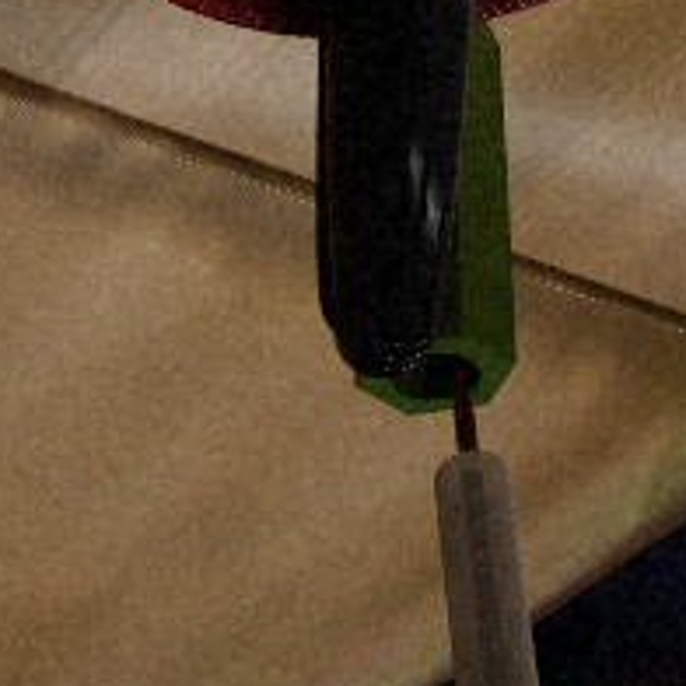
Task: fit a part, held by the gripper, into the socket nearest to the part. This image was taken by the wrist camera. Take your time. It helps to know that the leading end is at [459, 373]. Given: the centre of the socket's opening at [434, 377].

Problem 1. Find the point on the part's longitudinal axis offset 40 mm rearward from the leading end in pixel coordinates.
[492, 652]
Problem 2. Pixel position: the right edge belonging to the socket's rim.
[481, 374]
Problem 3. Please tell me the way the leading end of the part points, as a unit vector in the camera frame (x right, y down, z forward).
[0.00, -0.78, 0.63]
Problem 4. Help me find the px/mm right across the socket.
8.8
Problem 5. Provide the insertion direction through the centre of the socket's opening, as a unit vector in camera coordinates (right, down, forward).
[0.02, -0.92, 0.39]
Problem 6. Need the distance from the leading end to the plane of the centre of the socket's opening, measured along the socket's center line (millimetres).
3.0 mm
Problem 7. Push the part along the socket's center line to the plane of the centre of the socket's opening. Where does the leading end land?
[458, 349]
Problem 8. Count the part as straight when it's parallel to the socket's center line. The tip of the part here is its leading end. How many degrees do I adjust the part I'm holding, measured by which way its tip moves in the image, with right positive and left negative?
3°
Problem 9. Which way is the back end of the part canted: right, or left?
It's canted right.
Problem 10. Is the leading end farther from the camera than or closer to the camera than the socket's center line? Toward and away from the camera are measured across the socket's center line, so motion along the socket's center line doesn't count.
closer
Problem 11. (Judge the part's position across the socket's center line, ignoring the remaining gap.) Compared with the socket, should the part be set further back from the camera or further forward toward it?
Further back
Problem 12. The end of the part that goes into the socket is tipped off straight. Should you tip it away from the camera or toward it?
toward
